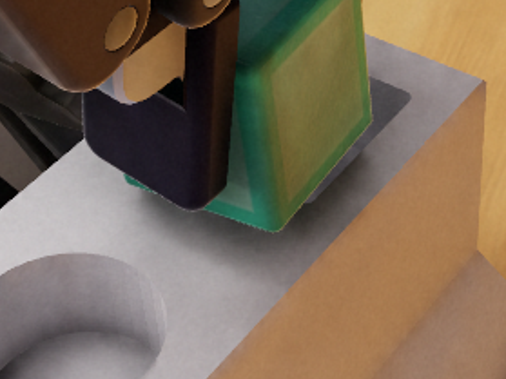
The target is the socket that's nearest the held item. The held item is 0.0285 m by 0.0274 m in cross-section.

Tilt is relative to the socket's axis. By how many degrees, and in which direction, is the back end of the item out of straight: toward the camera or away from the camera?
3°, away from the camera

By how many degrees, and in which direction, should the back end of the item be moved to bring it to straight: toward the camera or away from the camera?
3°, toward the camera

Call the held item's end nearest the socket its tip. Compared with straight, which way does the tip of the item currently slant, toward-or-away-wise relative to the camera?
Toward the camera

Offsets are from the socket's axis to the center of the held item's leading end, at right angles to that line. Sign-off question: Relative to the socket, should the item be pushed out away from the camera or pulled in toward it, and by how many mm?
Out away from the camera, 11.8 mm

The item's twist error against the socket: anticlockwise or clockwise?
The twist error is anticlockwise.

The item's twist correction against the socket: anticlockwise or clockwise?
The twist correction is clockwise.

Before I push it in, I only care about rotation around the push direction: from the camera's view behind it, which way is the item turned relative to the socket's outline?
Counterclockwise

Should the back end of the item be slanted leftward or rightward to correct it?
It should be slanted rightward.

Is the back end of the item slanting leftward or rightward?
It slants leftward.

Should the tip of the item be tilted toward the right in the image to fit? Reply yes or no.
no

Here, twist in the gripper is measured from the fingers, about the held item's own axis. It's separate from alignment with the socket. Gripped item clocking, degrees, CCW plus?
+5°

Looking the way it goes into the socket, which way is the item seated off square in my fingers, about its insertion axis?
Counterclockwise

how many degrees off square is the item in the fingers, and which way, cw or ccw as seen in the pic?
5° ccw

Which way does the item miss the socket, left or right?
left
